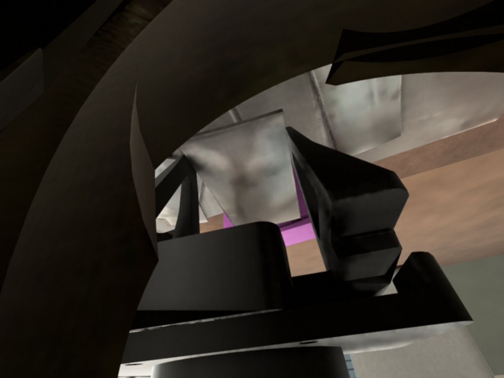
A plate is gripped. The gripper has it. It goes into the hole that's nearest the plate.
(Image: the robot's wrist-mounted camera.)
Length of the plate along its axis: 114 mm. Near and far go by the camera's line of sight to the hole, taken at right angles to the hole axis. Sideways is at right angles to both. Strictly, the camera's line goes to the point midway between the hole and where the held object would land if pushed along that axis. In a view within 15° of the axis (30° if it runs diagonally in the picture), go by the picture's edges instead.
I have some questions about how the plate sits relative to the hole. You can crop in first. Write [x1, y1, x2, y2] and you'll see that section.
[120, 70, 370, 320]
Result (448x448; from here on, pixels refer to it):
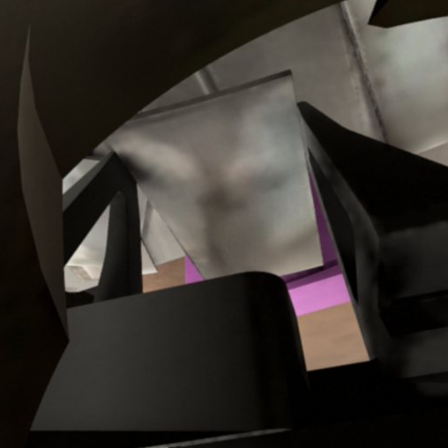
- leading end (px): [265, 275]
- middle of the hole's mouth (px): [284, 279]
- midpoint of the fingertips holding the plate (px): [210, 141]
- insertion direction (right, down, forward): [0.45, 0.50, 0.74]
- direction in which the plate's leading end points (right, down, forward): [0.25, 0.58, 0.78]
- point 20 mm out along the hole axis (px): [270, 265]
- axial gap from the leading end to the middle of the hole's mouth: 18.0 mm
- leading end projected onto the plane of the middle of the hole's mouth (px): [278, 288]
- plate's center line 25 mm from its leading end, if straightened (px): [243, 254]
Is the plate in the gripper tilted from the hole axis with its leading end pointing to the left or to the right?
left
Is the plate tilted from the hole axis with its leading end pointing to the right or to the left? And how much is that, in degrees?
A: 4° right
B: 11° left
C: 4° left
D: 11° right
B
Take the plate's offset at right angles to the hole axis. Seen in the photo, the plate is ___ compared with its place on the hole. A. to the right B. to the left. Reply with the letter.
B
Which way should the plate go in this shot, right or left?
It should go right.
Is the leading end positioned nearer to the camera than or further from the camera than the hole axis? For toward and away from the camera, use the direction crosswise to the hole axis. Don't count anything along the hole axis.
nearer
